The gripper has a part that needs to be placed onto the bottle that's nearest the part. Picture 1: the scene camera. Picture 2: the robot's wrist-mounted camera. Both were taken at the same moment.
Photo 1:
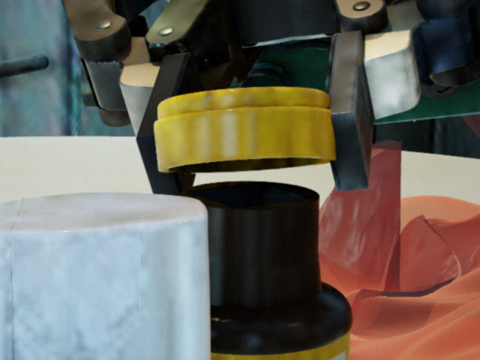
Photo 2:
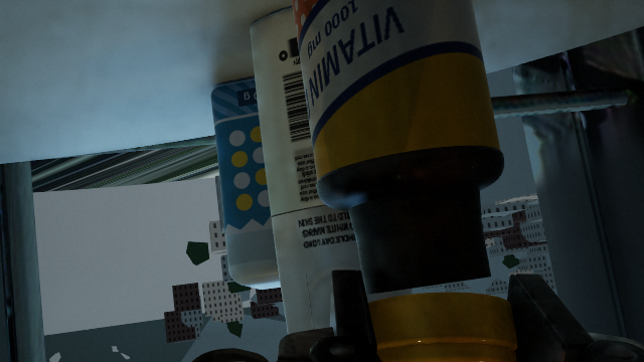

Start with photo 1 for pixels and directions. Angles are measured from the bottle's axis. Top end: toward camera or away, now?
away
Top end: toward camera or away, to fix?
toward
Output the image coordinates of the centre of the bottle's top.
[249, 194]
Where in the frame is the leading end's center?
[247, 165]
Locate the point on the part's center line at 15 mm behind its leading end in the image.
[243, 99]
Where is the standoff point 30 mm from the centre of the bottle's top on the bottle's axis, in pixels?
[250, 61]
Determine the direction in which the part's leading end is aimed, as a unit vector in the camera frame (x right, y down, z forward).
[0.06, 1.00, -0.06]
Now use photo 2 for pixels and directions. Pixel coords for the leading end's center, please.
[429, 313]
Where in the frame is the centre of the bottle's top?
[427, 286]
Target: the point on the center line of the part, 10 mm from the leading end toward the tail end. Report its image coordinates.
[433, 354]
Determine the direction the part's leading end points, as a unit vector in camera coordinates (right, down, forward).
[-0.02, -0.91, 0.41]
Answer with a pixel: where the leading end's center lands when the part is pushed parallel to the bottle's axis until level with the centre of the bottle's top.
[425, 286]
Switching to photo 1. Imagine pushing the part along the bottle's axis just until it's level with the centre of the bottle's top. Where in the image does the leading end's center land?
[247, 194]
